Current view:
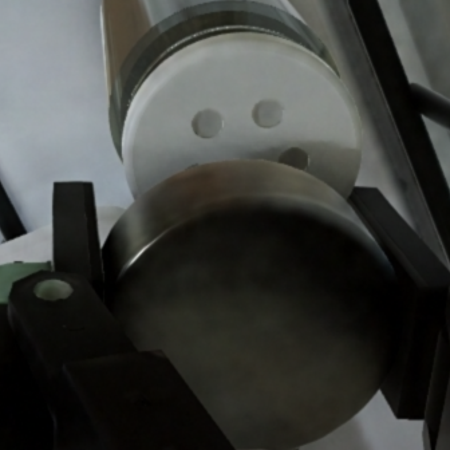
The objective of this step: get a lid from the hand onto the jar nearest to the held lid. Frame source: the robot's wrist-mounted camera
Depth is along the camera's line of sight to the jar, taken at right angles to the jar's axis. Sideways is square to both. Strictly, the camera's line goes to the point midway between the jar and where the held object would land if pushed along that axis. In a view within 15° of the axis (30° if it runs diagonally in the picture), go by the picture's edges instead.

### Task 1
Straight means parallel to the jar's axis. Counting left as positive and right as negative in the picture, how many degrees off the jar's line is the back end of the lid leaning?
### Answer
-2.9°
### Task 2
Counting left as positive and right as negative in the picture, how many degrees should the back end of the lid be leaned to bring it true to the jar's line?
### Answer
2.9°
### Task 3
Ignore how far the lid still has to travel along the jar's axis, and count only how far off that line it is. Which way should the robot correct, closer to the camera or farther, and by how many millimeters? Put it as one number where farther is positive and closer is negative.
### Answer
-14.0 mm
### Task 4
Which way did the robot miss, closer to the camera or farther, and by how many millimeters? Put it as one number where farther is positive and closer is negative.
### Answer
+14.0 mm
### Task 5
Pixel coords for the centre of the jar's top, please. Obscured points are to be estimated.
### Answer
x=243, y=156
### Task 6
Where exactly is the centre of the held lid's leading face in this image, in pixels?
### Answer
x=232, y=285
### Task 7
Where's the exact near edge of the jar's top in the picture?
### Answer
x=208, y=48
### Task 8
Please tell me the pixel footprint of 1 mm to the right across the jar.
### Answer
6.2
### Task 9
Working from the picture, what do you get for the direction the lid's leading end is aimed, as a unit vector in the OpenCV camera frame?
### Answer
[0.00, -0.33, 0.94]
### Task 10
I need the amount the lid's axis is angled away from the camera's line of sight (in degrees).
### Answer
33.1°
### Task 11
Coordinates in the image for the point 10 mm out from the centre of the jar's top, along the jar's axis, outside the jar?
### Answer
x=253, y=182
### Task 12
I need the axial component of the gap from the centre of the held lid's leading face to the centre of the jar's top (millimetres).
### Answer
13.7 mm
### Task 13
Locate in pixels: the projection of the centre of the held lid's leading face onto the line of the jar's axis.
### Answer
x=257, y=192
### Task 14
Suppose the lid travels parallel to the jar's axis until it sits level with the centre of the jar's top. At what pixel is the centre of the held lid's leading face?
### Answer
x=220, y=242
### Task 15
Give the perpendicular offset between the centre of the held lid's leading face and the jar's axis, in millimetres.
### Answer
16.2 mm
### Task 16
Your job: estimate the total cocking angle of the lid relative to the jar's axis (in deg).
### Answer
3.2°
